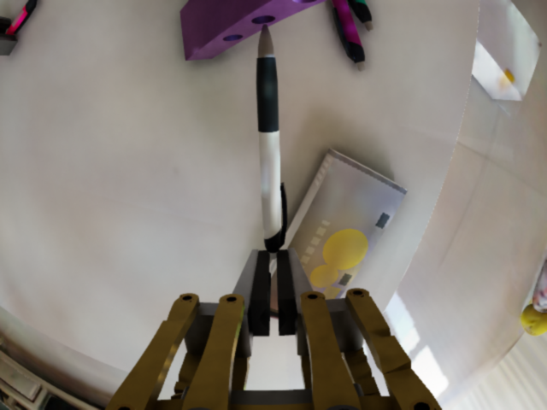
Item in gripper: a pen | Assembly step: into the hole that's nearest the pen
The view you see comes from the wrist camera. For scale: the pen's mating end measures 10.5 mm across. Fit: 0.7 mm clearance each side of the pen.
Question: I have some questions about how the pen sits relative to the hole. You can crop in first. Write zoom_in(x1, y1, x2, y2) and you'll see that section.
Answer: zoom_in(200, 0, 300, 100)
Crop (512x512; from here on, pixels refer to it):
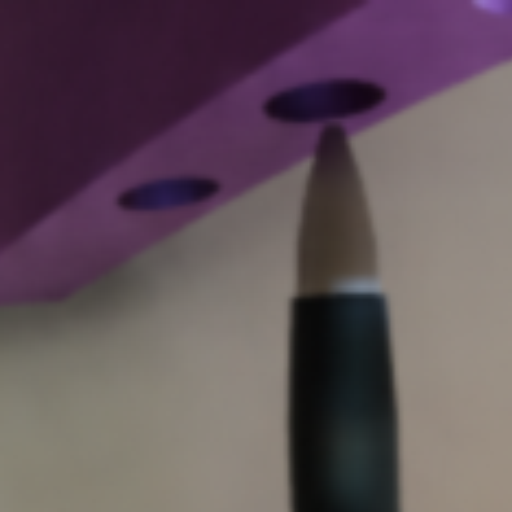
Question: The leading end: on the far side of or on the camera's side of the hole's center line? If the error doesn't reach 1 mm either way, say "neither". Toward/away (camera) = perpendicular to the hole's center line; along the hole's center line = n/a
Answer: camera's side
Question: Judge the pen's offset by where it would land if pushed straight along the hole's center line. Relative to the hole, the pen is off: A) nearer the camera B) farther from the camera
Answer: A
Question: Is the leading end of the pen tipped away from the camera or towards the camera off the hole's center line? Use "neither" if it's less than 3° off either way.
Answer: towards
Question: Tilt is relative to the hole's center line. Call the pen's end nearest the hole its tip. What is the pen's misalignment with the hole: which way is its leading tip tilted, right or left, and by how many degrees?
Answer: Right, 6 degrees
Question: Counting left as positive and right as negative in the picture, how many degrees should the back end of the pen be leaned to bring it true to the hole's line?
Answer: -6°
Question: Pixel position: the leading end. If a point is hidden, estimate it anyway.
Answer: (332, 124)
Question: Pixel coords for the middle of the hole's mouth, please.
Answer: (324, 101)
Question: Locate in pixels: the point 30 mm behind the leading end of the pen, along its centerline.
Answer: (342, 421)
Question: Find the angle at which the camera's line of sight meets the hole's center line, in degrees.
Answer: 70°
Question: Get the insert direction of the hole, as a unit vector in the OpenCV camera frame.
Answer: [-0.13, -0.93, -0.35]
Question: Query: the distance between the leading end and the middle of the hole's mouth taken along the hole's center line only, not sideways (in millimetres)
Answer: 3.7 mm
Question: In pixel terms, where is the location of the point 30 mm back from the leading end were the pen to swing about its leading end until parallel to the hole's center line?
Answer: (374, 417)
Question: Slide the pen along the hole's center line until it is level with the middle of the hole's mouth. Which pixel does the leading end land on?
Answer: (327, 90)
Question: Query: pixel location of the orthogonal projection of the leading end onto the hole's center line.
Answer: (329, 135)
